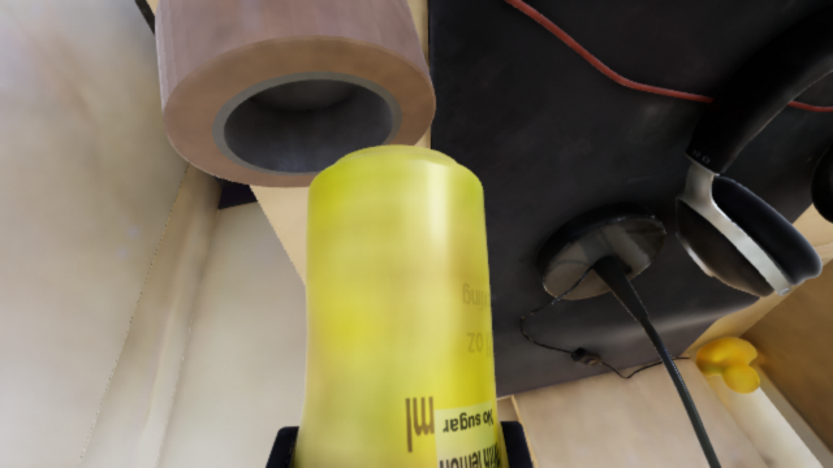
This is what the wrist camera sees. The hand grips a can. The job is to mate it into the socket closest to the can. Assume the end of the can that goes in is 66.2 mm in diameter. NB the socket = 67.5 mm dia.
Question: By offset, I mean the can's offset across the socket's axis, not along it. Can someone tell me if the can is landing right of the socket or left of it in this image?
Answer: It's landing right of it.
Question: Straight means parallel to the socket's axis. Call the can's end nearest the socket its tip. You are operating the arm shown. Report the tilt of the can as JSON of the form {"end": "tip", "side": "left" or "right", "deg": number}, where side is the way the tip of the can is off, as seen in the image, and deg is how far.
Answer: {"end": "tip", "side": "right", "deg": 12.8}
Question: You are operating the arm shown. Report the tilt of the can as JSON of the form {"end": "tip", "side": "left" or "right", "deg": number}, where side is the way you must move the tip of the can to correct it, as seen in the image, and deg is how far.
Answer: {"end": "tip", "side": "left", "deg": 12.8}
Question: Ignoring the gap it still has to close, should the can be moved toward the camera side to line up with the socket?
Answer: No
